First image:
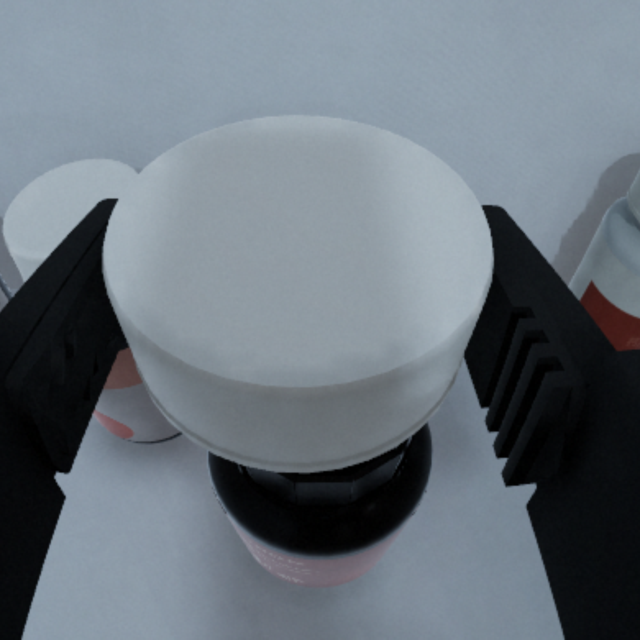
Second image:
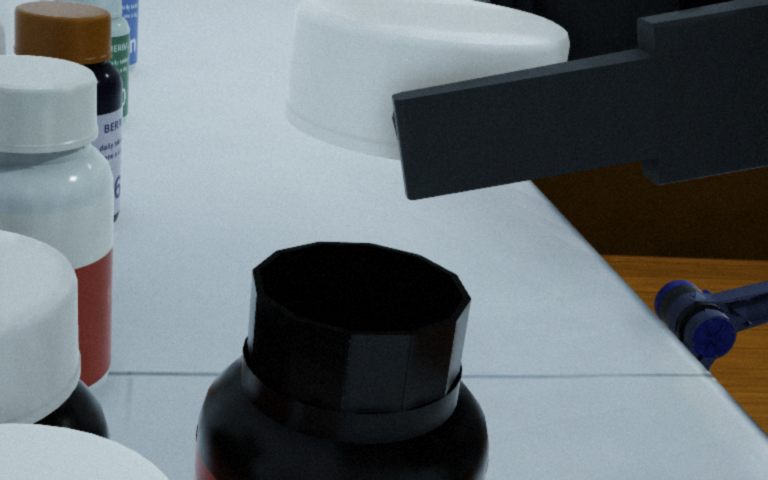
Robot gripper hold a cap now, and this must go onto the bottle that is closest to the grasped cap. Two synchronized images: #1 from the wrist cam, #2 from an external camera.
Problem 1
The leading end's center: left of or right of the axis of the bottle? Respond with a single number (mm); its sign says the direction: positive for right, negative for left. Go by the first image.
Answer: -4.1
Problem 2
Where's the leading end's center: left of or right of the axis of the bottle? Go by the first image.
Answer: left
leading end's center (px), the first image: [298, 313]
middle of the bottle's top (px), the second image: [361, 284]
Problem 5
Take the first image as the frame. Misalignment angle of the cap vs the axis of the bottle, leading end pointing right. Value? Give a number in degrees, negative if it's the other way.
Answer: -0.8
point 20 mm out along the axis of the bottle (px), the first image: [324, 332]
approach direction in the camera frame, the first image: [-0.03, 0.71, 0.70]
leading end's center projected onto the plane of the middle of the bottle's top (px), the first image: [301, 415]
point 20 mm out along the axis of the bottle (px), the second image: [372, 185]
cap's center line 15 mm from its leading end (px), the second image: [430, 38]
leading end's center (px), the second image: [420, 123]
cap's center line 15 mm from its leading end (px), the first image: [297, 237]
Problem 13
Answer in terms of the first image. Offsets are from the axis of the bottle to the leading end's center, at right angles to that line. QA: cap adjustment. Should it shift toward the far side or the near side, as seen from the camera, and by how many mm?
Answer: Far side, 6.3 mm
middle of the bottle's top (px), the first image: [322, 388]
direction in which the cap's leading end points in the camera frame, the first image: [-0.04, 0.71, 0.70]
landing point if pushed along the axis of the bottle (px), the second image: [397, 294]
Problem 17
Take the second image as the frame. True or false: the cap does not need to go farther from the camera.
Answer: False
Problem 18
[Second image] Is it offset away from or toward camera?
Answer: Toward
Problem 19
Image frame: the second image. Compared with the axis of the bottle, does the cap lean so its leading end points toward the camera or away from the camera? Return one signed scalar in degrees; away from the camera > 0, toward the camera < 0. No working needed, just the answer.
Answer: -0.7
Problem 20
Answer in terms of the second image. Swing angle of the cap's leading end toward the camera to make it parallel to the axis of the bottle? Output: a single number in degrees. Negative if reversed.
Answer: -0.7
